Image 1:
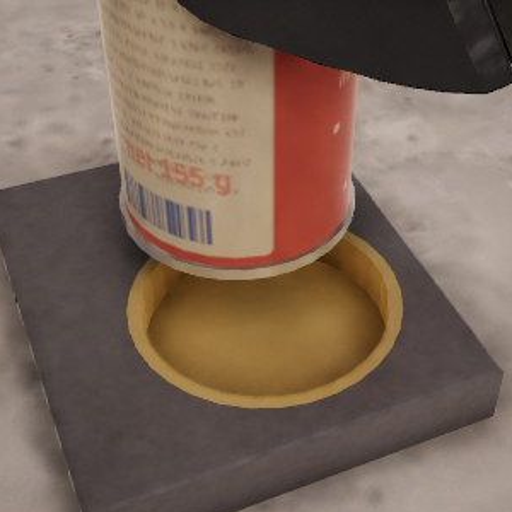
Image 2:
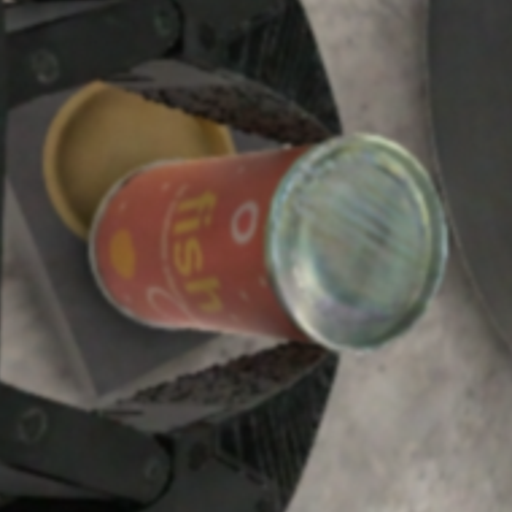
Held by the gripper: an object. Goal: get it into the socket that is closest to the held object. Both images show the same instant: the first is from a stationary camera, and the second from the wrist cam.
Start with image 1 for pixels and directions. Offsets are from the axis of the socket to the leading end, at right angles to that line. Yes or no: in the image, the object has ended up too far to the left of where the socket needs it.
Yes
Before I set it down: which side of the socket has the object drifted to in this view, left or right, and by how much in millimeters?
Left, 5.2 millimeters
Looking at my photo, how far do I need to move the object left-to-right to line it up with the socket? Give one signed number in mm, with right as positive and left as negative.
+5.2 mm
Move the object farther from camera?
No
